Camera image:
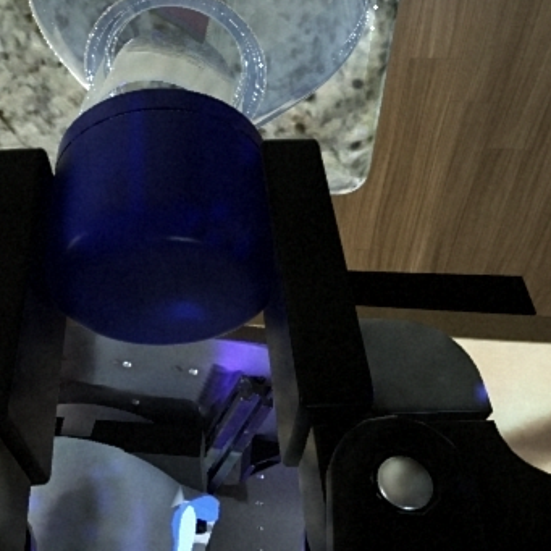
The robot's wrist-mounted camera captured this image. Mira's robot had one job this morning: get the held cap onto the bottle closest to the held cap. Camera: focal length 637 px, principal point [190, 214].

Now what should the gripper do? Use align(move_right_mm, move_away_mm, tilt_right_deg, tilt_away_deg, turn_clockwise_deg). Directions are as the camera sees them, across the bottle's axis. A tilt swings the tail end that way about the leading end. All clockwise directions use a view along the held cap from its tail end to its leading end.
align(-2.0, 0.4, -11, -8, 0)
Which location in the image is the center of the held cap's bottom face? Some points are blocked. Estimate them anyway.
[162, 168]
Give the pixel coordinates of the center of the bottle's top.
[156, 143]
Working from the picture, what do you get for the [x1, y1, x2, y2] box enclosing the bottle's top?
[76, 68, 238, 206]
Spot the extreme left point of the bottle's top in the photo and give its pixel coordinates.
[75, 121]
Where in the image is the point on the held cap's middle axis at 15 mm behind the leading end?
[163, 251]
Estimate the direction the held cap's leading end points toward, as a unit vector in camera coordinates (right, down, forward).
[-0.03, -0.77, 0.63]
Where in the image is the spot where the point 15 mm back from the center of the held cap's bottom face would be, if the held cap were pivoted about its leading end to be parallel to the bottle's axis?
[145, 238]
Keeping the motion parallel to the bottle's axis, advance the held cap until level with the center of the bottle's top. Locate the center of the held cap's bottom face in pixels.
[168, 144]
